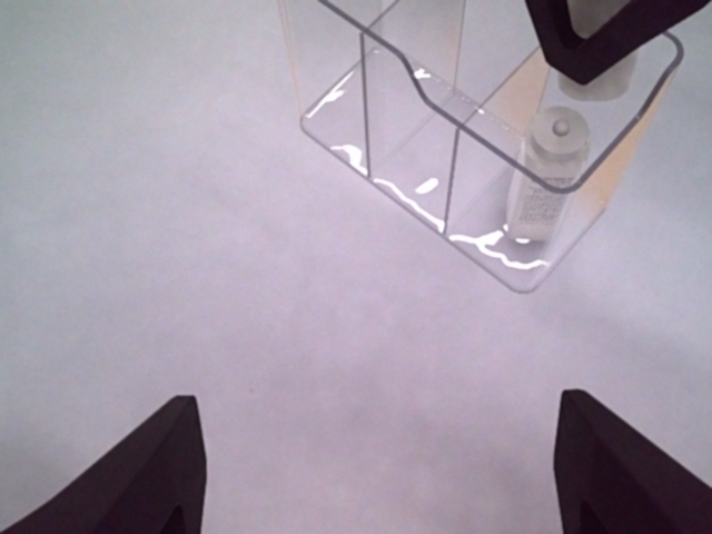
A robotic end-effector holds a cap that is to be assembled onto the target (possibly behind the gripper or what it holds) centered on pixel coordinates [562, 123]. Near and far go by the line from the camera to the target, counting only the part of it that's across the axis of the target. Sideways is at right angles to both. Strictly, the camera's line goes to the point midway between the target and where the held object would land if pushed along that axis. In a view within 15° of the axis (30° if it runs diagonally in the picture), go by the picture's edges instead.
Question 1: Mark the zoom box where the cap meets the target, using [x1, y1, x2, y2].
[522, 0, 712, 190]
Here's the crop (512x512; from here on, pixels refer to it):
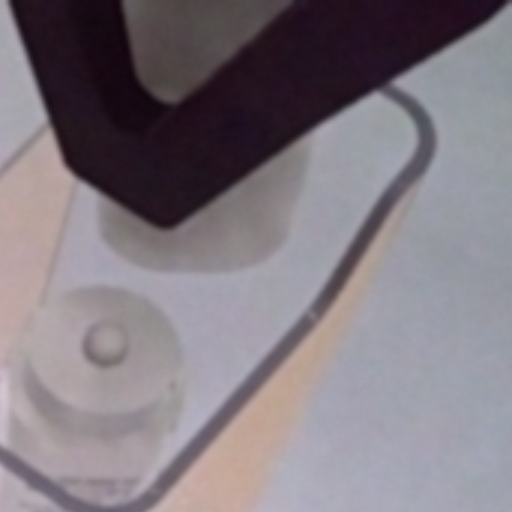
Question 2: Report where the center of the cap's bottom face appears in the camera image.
(192, 197)
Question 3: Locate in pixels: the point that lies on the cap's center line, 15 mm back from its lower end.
(210, 106)
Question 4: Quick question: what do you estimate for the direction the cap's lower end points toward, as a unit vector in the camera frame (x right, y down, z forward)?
[0.11, 0.48, 0.87]
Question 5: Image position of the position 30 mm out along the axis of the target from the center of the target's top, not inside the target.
(160, 182)
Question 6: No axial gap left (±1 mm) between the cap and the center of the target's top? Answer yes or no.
no
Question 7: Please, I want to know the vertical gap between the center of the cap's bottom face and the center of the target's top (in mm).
21.6 mm
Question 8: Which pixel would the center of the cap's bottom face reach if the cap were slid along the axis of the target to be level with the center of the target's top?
(154, 303)
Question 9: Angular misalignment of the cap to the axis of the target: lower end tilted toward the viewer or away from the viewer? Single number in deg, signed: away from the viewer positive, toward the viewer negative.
-3
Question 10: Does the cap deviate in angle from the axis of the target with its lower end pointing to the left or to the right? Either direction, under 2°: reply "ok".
right
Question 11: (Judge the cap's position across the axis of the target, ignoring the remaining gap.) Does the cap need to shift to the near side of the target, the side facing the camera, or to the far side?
near
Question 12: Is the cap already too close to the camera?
No
